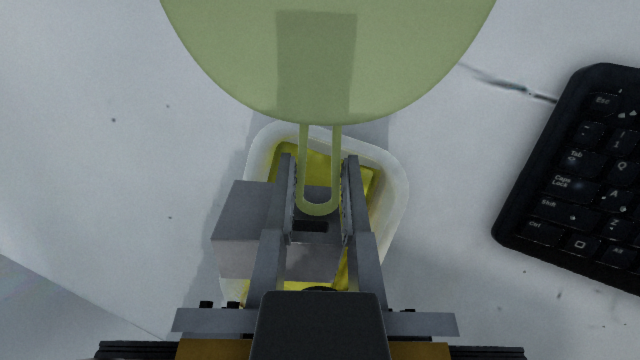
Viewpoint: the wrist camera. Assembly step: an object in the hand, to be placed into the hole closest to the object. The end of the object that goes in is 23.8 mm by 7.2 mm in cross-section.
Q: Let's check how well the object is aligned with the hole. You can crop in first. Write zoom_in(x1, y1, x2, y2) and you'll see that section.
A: zoom_in(230, 60, 470, 300)
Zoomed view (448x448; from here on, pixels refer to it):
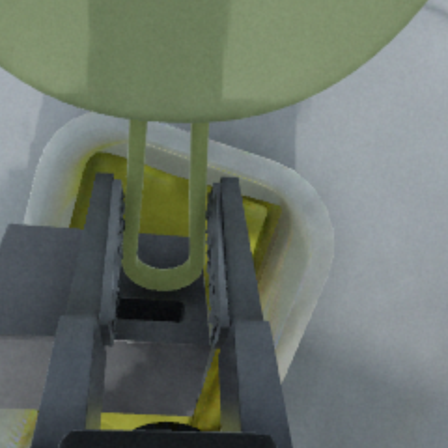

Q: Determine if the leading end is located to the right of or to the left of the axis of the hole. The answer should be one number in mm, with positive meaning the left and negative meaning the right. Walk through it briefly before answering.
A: Leading end at (162, 285), hole at (143, 309)
Gap along the axis ≈ 1.8 mm
Pushed straight in, it lands at (161, 289)
Its miss has a component of 15.9 px to the right
Scale that way ≈ 3.38 px/mm
Offset = 15.9 / 3.38 = 4.7 mm
=> -4.7

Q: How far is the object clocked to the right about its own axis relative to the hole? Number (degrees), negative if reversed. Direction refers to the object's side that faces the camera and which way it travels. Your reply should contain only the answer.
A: -1

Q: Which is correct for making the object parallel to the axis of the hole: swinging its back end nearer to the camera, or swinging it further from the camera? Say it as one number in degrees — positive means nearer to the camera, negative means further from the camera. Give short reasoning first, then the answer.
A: If it were straight, the object would be seen about 44° from end-on
It's seen about 49° from end-on
Its back end leans 49 - 44 = 5° further from the camera, so its leading end points nearer to the camera
=> 5

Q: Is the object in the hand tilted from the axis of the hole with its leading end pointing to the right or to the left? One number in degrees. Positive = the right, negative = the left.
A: 4

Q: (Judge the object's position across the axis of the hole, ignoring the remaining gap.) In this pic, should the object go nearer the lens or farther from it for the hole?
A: Nearer

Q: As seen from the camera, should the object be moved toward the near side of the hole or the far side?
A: near

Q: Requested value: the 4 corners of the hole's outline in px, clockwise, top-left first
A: (101, 296), (184, 301), (185, 322), (98, 317)

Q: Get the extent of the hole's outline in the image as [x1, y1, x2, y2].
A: [98, 296, 185, 322]

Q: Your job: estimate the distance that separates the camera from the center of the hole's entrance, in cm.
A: 13.4 cm

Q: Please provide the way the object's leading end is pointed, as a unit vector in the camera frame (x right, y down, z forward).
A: [-0.04, 0.83, 0.56]
